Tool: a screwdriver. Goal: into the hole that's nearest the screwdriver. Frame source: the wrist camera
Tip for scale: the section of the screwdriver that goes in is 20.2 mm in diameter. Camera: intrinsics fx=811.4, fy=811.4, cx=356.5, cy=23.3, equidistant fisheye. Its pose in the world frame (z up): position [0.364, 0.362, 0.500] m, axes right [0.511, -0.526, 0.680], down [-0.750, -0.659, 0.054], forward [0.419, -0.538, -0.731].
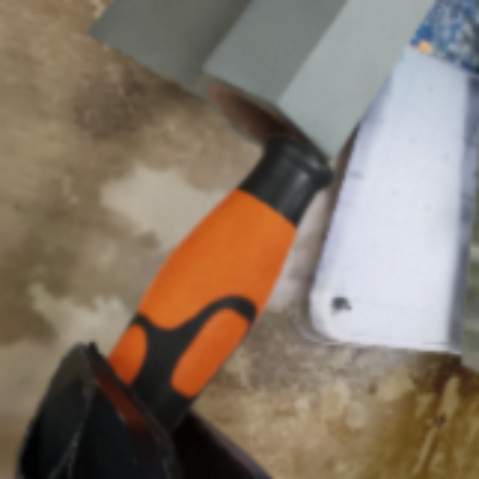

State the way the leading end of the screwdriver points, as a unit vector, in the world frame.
[1.00, 0.01, 0.02]
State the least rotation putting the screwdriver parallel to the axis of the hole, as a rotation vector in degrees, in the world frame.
[0, 1, 0]
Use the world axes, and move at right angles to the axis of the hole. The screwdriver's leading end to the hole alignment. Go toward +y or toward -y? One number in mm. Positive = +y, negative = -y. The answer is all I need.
2.0
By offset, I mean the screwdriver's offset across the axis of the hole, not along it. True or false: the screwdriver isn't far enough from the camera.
True
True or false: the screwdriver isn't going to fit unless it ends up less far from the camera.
False
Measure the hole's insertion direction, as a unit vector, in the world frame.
[1.00, 0.00, 0.00]
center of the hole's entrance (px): (259, 124)
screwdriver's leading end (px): (304, 151)
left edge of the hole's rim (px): (215, 94)
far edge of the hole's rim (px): (253, 136)
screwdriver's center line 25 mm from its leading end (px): (233, 257)
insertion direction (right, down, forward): [0.51, -0.75, 0.42]
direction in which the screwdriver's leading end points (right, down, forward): [0.52, -0.75, 0.40]
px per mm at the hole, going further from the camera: 1.2
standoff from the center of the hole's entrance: 2.3 mm
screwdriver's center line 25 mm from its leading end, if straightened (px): (234, 257)
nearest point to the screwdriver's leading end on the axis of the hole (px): (253, 133)
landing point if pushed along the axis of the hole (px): (311, 142)
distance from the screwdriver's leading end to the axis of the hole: 15.3 mm
